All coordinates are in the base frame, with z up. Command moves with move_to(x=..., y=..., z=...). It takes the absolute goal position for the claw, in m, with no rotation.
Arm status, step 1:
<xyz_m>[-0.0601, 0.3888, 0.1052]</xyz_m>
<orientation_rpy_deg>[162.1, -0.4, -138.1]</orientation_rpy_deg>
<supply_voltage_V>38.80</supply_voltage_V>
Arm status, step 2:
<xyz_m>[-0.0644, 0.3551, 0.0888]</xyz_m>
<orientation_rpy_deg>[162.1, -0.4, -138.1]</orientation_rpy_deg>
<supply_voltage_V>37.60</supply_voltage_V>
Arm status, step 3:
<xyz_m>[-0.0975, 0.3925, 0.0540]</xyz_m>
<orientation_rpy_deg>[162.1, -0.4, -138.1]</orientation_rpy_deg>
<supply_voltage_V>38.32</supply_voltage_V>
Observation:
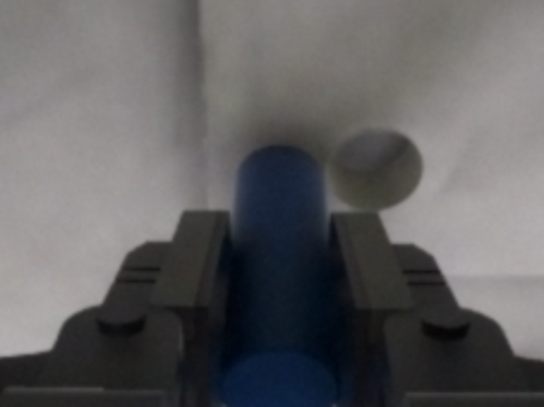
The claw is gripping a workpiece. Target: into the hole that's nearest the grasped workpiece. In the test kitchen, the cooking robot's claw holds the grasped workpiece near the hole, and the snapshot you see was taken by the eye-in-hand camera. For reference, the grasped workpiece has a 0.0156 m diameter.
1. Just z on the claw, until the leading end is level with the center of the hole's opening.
move_to(x=-0.0975, y=0.3925, z=0.0499)
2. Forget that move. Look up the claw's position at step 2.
[-0.0644, 0.3551, 0.0888]
